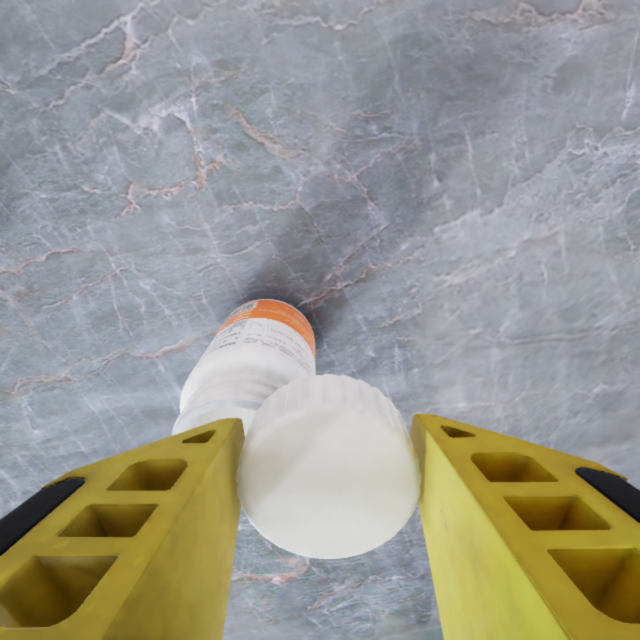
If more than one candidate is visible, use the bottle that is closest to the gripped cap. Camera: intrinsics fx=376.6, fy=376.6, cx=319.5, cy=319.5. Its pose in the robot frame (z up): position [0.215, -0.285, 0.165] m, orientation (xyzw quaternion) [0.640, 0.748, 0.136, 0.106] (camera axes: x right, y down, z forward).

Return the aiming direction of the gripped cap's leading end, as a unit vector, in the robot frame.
[0.06, 0.03, -1.00]

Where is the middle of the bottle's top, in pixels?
(235, 457)

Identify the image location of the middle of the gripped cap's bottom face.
(327, 447)

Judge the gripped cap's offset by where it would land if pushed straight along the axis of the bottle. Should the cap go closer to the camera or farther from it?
Farther

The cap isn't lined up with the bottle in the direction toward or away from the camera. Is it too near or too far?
Too near

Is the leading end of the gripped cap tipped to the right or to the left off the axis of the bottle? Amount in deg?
Right, 2°

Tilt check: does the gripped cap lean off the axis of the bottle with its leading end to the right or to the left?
Right

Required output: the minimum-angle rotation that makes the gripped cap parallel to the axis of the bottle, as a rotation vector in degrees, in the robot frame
[-2, 3, 0]

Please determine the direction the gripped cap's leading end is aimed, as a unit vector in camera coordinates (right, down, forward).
[0.01, -0.28, 0.96]

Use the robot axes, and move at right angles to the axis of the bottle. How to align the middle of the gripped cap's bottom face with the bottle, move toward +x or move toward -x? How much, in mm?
+x, 9 mm

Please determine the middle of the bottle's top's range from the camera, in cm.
11.1 cm

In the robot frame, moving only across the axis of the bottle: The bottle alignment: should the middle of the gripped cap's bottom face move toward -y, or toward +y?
-y

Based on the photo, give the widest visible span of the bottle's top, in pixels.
133 px

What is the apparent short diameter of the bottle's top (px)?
108 px

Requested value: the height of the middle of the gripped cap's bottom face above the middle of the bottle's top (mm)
3 mm

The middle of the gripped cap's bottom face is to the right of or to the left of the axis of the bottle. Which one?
Right

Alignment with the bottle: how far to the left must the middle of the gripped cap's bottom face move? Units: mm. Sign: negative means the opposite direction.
24

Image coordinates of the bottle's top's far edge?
(231, 508)

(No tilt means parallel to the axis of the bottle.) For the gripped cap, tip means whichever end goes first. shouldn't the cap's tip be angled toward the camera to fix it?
yes

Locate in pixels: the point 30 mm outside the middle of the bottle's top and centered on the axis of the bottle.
(205, 561)

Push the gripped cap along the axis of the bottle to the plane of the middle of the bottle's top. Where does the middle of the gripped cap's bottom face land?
(327, 439)
